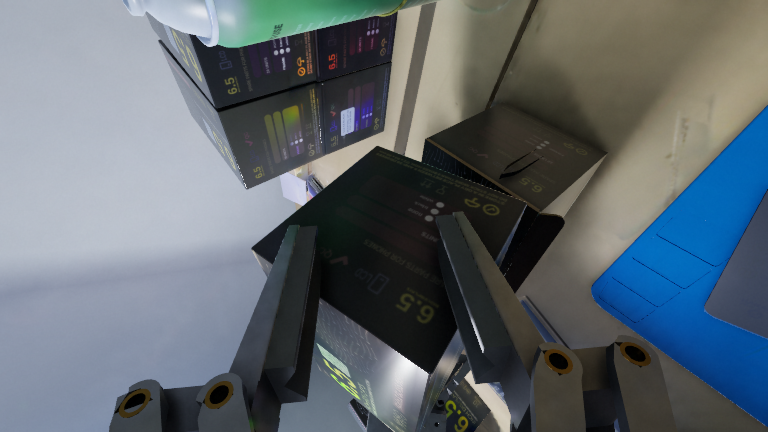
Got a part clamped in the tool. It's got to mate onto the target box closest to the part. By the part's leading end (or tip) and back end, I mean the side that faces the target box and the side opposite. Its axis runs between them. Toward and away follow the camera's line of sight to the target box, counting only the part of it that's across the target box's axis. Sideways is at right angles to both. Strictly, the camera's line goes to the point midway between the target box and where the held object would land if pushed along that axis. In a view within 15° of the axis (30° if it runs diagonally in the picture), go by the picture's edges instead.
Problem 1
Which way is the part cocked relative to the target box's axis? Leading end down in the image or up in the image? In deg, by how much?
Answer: Up, 15°
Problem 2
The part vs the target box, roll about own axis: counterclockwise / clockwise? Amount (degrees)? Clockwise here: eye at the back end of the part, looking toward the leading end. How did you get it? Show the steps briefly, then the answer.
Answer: Across its leading end, its midline runs from (381, 233) to (490, 289)
Matched to the target box, that would run from (381, 231) to (489, 291)
So it's rolled about 4° counterclockwise
So: Counterclockwise, 4°
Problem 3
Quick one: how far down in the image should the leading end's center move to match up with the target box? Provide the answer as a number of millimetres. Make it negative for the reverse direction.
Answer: 2.8
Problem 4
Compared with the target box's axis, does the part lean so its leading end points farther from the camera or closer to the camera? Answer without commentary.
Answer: Farther
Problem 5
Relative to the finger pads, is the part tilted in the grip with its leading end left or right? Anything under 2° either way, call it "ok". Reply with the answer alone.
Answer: Right
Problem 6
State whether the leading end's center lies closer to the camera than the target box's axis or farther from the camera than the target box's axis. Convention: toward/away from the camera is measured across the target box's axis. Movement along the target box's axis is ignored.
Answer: Closer
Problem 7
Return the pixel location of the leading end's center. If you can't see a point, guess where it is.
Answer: (431, 259)
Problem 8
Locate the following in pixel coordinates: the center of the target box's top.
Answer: (449, 250)
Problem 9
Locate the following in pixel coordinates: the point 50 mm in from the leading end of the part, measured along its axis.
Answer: (395, 309)
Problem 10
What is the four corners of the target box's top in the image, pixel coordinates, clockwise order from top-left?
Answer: (424, 138), (541, 213), (468, 332), (403, 268)
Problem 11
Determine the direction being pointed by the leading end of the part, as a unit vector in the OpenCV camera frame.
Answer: [0.57, -0.61, 0.55]
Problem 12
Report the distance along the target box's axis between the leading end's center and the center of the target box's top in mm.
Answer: 29.0 mm
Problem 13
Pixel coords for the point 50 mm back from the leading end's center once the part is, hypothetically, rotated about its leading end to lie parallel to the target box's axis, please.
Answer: (381, 296)
